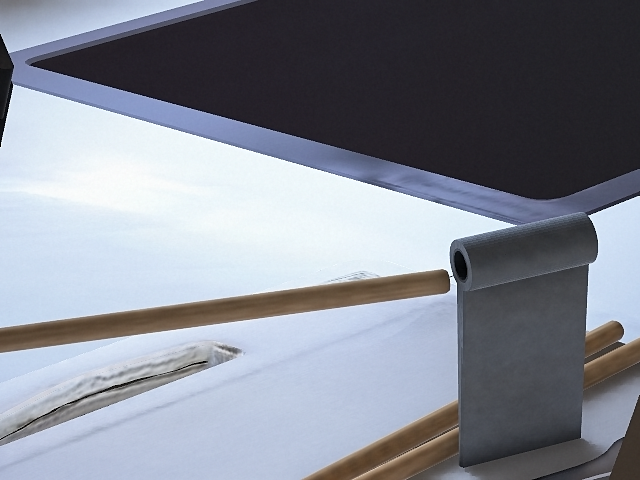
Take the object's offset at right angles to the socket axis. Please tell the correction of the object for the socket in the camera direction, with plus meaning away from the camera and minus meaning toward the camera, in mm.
-8.7 mm

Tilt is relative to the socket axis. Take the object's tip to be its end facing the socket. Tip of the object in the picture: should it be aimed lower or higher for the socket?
higher

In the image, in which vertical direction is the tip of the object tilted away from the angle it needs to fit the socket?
Down

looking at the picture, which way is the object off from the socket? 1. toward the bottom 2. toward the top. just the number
1

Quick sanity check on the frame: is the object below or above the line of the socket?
Below

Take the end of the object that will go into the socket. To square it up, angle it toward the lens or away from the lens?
Away from the lens

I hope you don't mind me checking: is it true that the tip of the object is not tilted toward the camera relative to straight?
No

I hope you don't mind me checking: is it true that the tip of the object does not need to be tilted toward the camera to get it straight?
Yes
